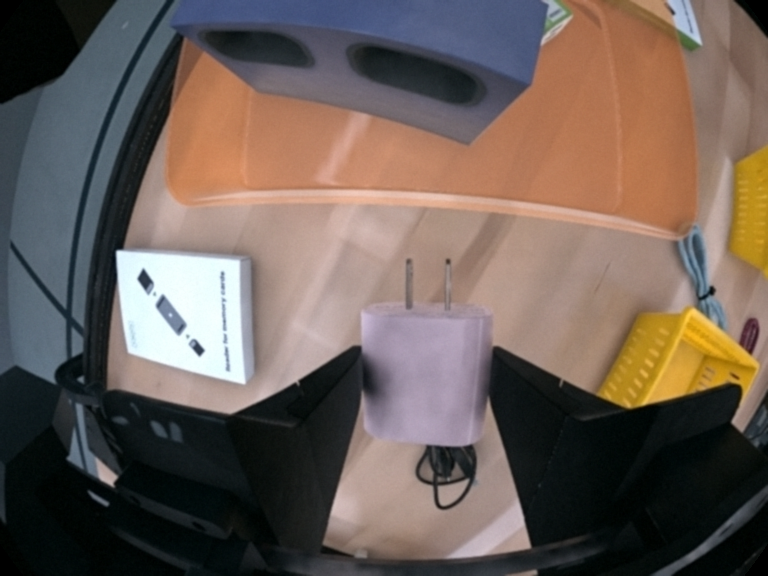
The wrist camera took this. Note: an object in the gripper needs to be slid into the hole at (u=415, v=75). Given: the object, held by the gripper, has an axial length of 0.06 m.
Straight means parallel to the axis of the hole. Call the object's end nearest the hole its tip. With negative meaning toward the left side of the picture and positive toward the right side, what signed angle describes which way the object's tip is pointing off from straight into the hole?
-18°

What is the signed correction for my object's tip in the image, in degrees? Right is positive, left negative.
18°

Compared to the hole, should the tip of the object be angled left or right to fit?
Right.

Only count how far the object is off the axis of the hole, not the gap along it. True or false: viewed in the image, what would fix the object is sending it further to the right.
False

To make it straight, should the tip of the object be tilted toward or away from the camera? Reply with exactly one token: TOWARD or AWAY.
TOWARD

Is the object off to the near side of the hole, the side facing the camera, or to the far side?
near

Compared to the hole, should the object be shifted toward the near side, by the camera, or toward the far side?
Toward the far side, 6.5 mm.
